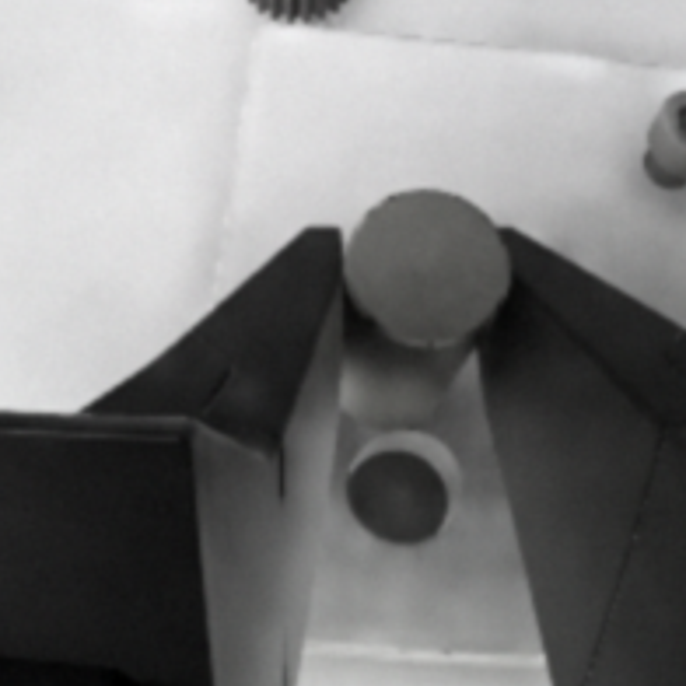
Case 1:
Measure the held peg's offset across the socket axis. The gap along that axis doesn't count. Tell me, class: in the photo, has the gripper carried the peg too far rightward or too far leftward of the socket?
It has carried it too far leftward.
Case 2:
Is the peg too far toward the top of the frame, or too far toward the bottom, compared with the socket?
Too far toward the top
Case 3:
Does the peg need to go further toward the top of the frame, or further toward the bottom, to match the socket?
Further toward the bottom
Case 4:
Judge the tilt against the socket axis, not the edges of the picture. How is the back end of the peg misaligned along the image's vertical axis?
Tilted down
